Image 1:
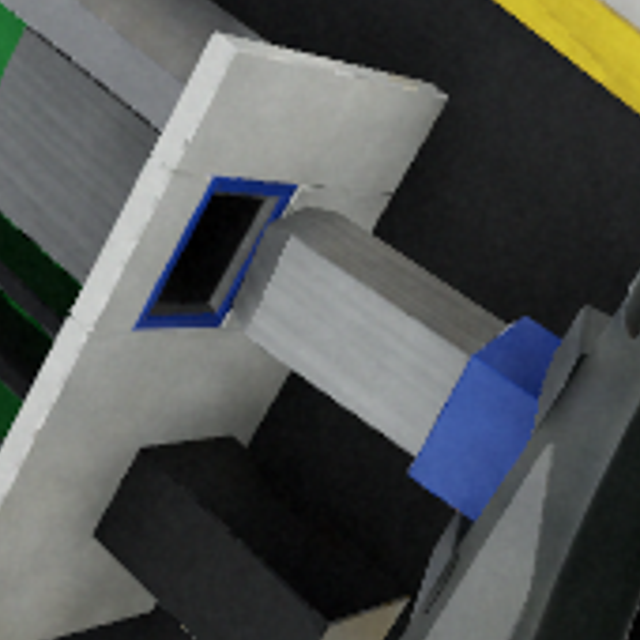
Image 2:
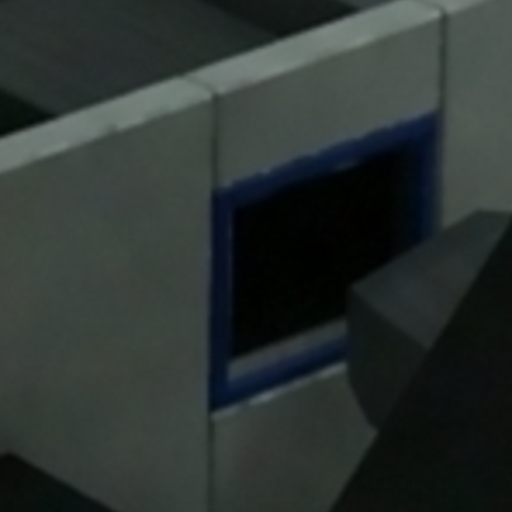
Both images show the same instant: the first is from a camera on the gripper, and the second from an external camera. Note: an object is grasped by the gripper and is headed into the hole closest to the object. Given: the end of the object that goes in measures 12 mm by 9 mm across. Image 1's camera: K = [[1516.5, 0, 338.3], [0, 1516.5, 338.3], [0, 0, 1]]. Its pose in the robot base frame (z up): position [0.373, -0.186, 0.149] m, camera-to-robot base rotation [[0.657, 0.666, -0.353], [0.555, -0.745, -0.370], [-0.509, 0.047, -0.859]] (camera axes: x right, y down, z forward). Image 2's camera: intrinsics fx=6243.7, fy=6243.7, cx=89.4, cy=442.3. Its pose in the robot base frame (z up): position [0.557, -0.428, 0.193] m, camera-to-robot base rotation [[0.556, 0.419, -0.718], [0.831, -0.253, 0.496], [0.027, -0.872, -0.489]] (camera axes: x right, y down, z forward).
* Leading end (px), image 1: [267, 256]
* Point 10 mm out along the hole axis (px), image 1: [288, 317]
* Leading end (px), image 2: [411, 292]
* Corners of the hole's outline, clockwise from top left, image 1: [216, 194], [281, 200], [218, 315], [151, 316]
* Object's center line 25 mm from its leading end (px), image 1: [483, 406]
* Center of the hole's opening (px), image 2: [326, 262]
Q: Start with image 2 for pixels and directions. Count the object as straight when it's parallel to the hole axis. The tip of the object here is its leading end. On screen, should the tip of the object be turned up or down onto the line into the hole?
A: down
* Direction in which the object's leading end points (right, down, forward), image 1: [-0.79, -0.55, 0.26]
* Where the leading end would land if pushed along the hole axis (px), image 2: [362, 268]
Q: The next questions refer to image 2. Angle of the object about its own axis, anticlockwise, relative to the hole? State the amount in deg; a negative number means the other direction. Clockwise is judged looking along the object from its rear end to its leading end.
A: 11.8
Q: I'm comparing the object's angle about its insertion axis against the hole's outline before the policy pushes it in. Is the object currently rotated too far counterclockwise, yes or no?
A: Yes.
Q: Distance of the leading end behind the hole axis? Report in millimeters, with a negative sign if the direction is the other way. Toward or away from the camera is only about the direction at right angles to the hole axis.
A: 3.0
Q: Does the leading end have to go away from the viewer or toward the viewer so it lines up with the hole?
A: Toward
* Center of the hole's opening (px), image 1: [217, 257]
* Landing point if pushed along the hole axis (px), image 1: [238, 233]
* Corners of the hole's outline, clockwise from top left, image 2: [237, 211], [417, 144], [412, 311], [234, 380]
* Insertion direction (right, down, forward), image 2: [-0.65, -0.36, 0.67]
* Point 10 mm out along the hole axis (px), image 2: [448, 323]
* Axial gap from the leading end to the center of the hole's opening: 4.0 mm
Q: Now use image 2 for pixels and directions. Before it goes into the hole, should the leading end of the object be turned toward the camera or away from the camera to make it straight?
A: away
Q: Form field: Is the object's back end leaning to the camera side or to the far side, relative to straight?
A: The back end leans 7.1° to the far side.
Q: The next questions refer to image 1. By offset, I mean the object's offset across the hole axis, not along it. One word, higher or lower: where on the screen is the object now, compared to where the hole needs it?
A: higher
